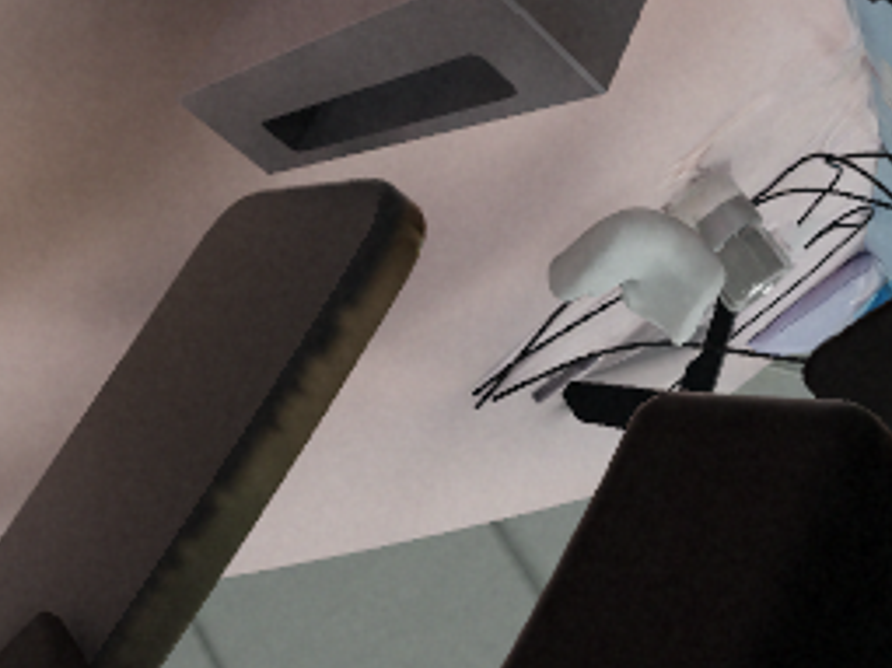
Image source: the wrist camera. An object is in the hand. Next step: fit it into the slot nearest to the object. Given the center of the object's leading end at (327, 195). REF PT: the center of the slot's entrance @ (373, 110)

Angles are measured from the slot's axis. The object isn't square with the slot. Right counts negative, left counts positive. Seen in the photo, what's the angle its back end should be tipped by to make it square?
-2°
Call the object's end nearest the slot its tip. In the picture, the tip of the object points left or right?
right
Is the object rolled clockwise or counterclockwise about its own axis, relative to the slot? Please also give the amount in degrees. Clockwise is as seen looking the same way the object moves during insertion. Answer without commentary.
Counterclockwise, 2°
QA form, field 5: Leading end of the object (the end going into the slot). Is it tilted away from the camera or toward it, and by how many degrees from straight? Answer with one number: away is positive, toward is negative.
-5°
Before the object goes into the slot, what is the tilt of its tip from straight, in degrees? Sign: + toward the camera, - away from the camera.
+5°
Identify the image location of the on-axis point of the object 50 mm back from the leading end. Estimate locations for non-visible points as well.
(184, 418)
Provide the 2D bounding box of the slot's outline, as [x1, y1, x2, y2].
[257, 51, 523, 154]
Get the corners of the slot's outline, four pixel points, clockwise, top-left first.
(257, 123), (477, 51), (523, 94), (296, 154)
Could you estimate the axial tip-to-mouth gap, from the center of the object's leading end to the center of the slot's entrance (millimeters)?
20 mm
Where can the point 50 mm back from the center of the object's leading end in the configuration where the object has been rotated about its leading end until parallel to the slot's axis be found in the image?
(195, 422)
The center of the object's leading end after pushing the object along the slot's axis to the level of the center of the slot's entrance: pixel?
(374, 112)
